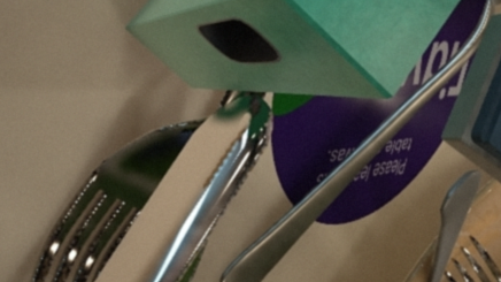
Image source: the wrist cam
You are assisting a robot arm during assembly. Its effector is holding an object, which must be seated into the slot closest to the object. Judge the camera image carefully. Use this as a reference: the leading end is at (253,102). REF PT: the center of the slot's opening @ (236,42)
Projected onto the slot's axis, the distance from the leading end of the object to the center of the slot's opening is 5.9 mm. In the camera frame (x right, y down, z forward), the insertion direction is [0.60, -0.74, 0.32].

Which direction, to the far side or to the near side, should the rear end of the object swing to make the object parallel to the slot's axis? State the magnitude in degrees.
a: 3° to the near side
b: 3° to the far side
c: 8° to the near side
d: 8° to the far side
d
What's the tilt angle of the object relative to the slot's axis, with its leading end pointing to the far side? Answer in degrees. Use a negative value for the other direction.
8
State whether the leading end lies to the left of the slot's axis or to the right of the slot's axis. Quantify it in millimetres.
right, 8 mm
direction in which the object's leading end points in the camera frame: [0.52, -0.72, 0.45]
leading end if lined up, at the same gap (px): (213,71)
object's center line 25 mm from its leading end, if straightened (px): (148,239)
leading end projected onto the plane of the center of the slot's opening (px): (276,72)
